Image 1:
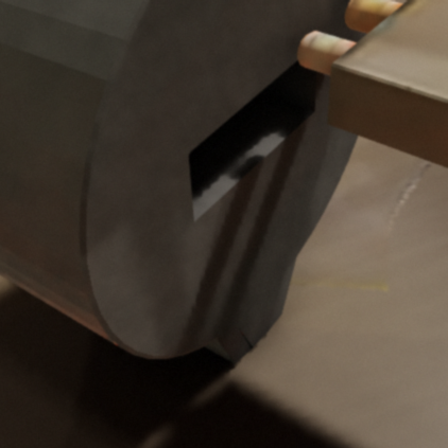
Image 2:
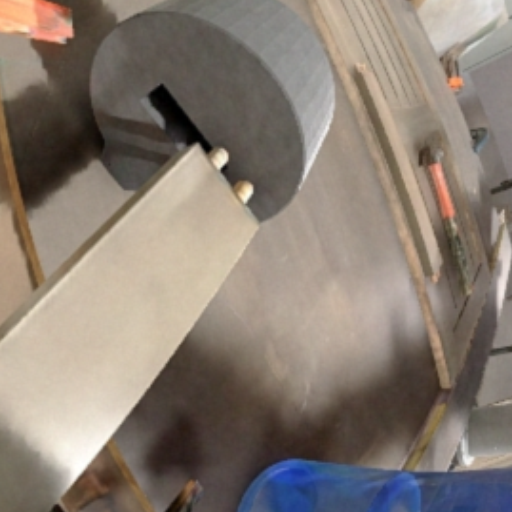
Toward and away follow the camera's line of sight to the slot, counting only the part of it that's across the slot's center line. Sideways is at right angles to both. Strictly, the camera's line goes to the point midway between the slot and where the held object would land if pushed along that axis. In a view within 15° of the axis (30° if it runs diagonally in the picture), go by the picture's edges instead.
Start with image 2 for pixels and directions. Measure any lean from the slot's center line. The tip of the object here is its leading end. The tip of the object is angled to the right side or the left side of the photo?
It is angled to the right side.

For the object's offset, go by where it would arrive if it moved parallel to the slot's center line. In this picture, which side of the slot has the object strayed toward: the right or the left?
It has strayed toward the right.

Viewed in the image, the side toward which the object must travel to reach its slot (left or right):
Left
